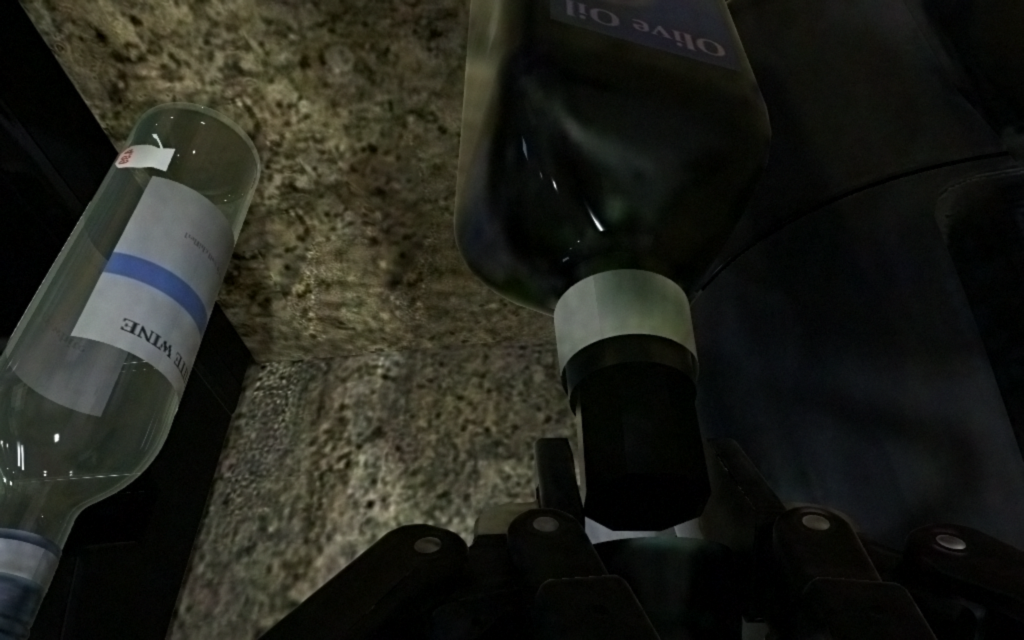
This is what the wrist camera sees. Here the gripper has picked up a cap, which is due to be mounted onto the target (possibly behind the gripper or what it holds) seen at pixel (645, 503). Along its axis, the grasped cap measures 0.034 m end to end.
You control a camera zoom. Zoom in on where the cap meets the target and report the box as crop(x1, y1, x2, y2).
crop(500, 390, 750, 640)
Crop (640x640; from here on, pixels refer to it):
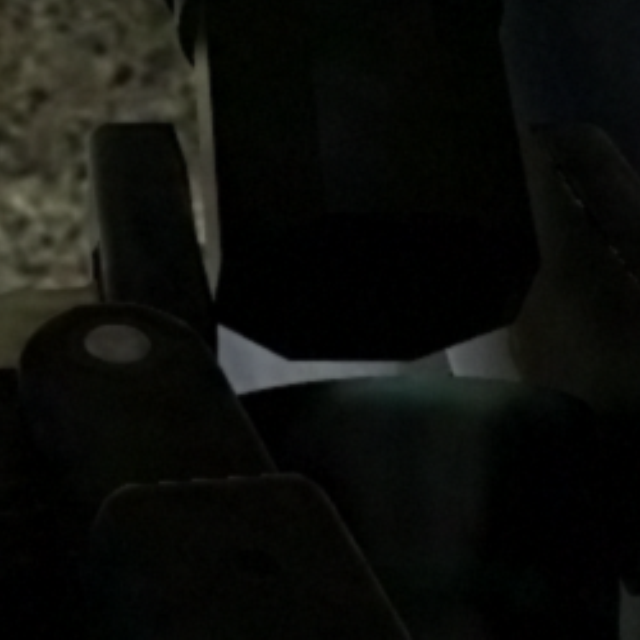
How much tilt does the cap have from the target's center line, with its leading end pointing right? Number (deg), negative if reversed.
2
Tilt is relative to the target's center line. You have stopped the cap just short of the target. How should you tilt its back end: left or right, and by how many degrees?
Right, 2°
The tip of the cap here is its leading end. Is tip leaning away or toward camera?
toward
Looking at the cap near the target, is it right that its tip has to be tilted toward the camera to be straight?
No
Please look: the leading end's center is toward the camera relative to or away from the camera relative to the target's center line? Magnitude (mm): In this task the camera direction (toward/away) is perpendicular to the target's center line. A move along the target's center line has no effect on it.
Away, 4.6 mm
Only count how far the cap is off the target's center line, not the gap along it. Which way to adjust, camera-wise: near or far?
Near.
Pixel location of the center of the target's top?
(372, 291)
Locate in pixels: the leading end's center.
(384, 425)
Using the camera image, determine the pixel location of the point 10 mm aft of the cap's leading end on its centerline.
(396, 565)
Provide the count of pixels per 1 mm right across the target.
13.2
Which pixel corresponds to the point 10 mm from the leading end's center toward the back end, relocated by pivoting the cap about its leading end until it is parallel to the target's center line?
(400, 558)
